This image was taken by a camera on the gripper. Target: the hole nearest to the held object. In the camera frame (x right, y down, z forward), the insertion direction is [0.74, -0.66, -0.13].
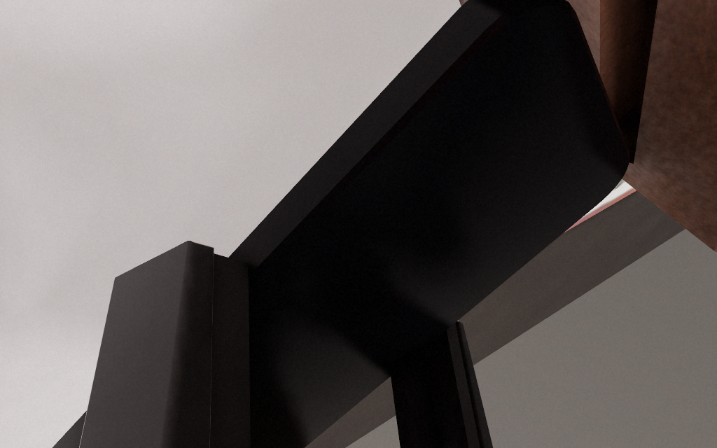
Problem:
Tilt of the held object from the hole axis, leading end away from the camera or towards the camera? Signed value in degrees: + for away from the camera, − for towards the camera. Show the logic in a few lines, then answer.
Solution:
If it were straight, the held object would be seen about 68° from end-on
It's seen about 77° from end-on
Its tail end leans 77 - 68 = 9° away from the camera, so its leading end points towards the camera
=> -9
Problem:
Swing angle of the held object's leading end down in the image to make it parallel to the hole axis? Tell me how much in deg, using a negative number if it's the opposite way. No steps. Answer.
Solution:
2
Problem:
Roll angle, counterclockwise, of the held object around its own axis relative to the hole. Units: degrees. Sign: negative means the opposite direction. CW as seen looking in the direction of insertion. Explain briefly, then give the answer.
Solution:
Across its leading end, its midline runs from (578, 75) to (612, 99)
Matched to the hole, that would run from (578, 74) to (613, 101)
So it's rolled about 5° counterclockwise
=> 5
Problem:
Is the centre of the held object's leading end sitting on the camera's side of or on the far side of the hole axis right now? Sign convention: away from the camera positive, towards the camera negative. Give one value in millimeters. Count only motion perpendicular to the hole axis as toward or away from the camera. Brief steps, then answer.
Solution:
Leading end at (595, 87), hole at (622, 61)
Gap along the axis ≈ 6.1 mm
Pushed straight in, it lands at (619, 66)
Its miss has a component of 5.1 px away from the camera
Scale that way ≈ 2.58 px/mm
Offset = 5.1 / 2.58 = 2.0 mm
=> 2.0
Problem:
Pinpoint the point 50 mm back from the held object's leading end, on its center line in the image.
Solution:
(416, 250)
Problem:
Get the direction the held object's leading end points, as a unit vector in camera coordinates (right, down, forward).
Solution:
[0.69, -0.67, -0.28]
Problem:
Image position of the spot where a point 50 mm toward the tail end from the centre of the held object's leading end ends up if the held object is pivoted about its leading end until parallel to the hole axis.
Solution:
(407, 248)
